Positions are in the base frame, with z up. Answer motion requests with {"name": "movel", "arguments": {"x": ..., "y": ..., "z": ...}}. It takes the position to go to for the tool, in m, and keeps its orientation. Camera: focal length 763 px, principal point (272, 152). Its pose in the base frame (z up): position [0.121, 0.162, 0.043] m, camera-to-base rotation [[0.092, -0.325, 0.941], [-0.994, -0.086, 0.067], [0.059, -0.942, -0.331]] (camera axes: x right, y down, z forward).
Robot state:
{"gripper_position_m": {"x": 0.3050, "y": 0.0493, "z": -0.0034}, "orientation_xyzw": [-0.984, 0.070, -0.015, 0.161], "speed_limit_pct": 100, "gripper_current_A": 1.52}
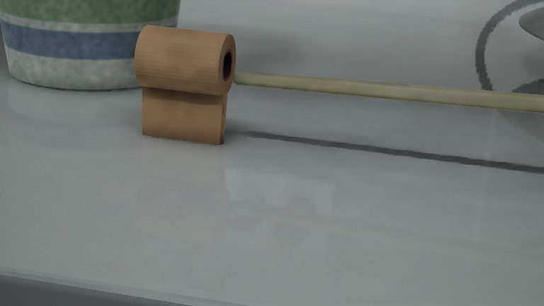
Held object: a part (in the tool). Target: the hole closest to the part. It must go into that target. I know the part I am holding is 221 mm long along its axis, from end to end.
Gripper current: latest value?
1.52 A
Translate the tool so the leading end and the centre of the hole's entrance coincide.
{"name": "movel", "arguments": {"x": 0.3049, "y": 0.0515, "z": 0.0000}}
